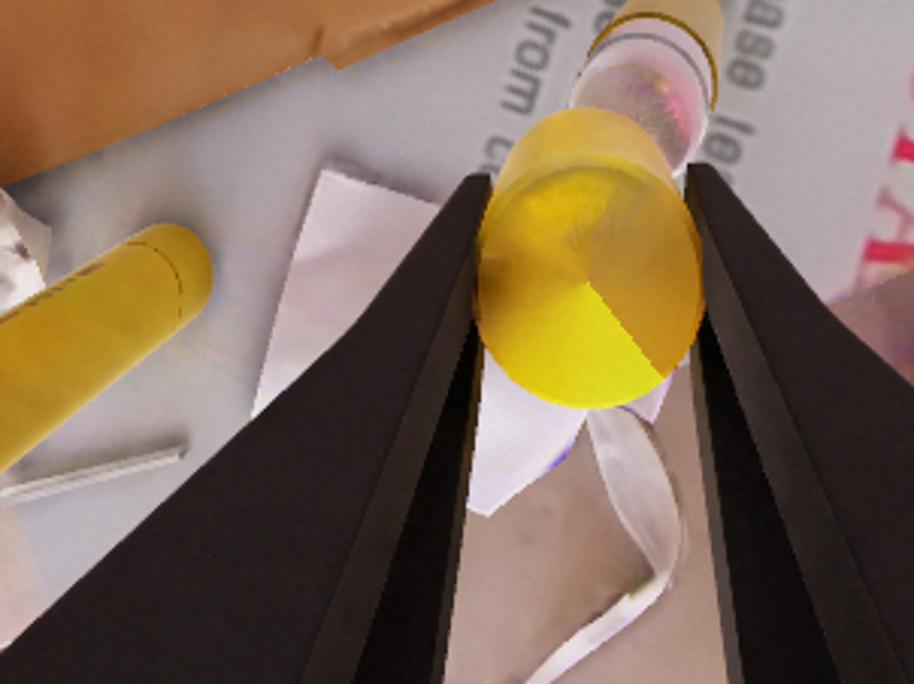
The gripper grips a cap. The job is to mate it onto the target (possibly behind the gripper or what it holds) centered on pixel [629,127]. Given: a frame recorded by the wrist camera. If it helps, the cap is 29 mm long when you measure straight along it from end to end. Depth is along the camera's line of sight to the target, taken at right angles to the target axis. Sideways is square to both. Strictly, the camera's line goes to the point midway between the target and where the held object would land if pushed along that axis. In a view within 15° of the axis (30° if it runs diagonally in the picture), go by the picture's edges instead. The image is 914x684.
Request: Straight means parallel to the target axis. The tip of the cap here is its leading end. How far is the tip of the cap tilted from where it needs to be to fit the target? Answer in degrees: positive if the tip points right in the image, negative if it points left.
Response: -8°
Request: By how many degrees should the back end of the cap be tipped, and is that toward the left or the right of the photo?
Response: 8°, toward the left.
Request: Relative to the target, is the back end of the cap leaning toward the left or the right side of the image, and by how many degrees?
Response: Toward the right side, 8 degrees
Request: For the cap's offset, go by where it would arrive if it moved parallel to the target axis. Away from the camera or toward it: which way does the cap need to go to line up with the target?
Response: toward
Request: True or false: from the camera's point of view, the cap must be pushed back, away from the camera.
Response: False
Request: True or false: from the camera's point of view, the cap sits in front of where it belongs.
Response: False
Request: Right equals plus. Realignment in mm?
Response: 1 mm
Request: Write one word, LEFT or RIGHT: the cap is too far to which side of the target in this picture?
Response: LEFT
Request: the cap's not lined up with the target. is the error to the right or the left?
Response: to the left
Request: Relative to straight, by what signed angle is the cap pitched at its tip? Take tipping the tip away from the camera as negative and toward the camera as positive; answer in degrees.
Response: -9°
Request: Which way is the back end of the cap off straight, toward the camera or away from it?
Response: Toward the camera, by 9°.
